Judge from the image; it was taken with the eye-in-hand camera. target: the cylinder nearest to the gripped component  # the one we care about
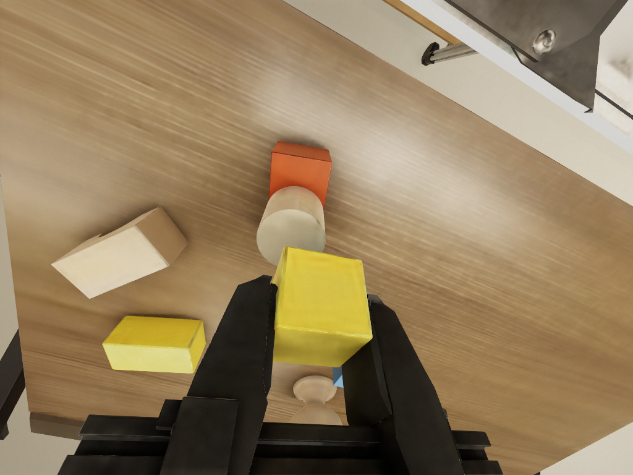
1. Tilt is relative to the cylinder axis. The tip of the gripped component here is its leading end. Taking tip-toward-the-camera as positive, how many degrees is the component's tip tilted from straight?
18 degrees
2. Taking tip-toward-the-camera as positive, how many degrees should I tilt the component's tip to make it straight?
-18 degrees
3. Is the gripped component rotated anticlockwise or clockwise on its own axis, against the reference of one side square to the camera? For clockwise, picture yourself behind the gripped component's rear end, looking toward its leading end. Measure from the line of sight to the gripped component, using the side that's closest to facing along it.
Clockwise
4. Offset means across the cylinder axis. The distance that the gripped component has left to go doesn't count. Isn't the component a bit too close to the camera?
No
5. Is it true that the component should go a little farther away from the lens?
No
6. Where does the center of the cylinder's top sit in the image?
(291, 241)
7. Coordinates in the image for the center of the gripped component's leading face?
(313, 274)
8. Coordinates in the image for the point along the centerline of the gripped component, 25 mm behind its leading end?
(313, 337)
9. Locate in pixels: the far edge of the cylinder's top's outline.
(290, 269)
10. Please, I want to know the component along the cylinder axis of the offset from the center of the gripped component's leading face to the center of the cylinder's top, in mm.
14 mm
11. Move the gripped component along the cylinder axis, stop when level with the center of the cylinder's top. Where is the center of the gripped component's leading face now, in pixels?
(313, 254)
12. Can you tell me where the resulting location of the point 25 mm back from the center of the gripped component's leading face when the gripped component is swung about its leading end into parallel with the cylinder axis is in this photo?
(314, 323)
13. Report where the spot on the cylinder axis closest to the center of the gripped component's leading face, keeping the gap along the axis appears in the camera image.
(288, 260)
